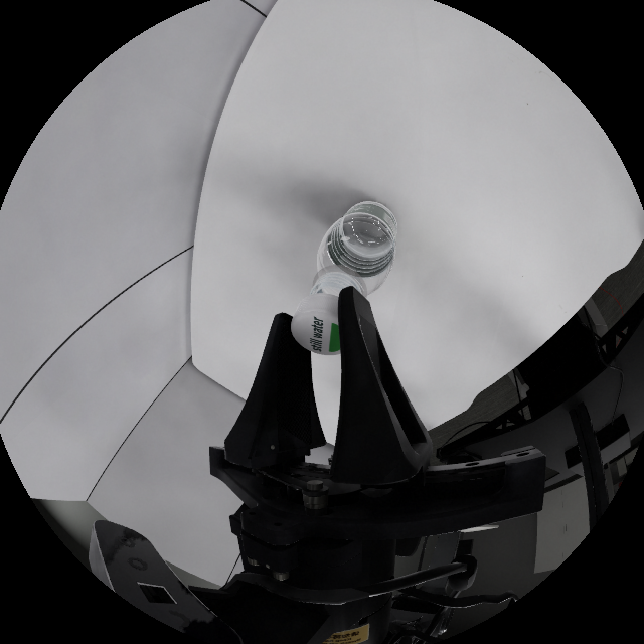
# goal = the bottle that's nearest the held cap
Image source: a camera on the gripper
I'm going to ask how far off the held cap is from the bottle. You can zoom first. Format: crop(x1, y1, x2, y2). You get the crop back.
crop(280, 260, 390, 370)
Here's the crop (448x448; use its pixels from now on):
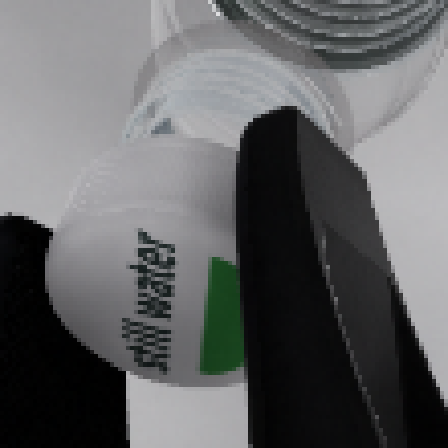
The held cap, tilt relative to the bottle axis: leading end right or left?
left
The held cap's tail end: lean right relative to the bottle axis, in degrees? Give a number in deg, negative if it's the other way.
5.7
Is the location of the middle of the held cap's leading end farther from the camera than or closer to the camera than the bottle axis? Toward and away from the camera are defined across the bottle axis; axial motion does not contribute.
farther
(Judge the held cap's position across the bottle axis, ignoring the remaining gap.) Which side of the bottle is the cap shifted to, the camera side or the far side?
The far side, 2.3 mm.
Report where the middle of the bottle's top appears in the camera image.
(207, 193)
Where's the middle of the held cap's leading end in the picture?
(191, 237)
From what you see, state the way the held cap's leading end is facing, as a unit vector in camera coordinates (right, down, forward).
[0.23, -0.69, 0.69]
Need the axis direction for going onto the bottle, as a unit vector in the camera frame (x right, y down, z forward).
[0.30, -0.59, 0.75]
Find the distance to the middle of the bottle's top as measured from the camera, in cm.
12.0 cm
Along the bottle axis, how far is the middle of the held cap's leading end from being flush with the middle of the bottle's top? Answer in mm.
6.3 mm
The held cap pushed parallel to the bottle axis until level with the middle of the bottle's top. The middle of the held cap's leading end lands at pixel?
(205, 208)
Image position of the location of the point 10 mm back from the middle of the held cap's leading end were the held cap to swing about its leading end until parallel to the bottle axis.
(167, 287)
